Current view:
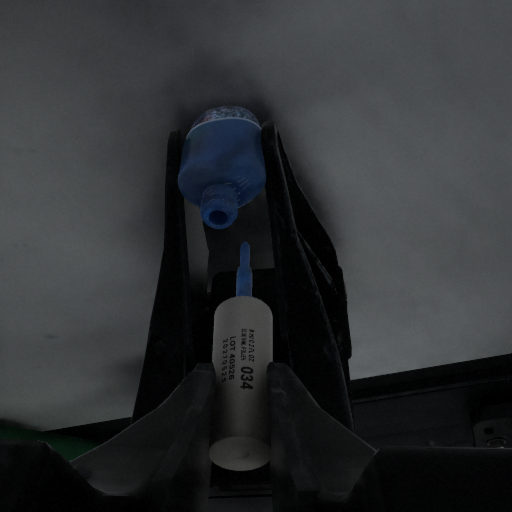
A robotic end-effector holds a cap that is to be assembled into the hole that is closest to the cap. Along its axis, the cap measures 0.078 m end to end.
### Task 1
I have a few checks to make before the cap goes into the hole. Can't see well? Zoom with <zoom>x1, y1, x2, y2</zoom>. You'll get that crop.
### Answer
<zoom>170, 190, 310, 330</zoom>
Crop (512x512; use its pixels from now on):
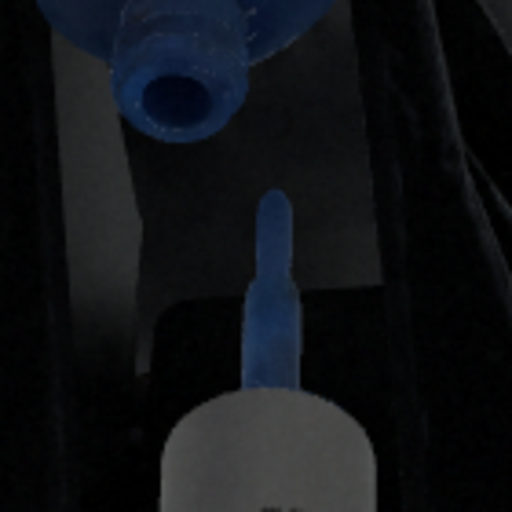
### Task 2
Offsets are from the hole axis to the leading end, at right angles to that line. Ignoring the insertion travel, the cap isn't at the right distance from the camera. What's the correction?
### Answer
Bring it closer to the camera.
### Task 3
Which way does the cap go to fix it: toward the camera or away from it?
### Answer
Toward the camera, 5.5 mm.
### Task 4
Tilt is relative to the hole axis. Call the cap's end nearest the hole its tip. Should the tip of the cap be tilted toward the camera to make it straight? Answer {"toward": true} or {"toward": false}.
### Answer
{"toward": true}
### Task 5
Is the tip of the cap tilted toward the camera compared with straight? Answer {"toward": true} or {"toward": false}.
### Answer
{"toward": false}
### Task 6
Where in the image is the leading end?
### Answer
[275, 194]
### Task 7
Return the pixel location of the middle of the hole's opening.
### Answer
[176, 101]
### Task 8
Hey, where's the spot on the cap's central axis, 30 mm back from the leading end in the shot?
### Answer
[269, 425]
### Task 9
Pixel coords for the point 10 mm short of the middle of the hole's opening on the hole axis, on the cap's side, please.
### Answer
[170, 179]
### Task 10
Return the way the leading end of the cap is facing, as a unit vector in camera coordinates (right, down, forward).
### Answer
[0.00, -0.63, 0.77]
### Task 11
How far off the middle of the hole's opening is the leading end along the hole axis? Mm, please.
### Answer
5.8 mm
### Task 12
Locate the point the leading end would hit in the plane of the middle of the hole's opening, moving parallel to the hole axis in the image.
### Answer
[276, 150]
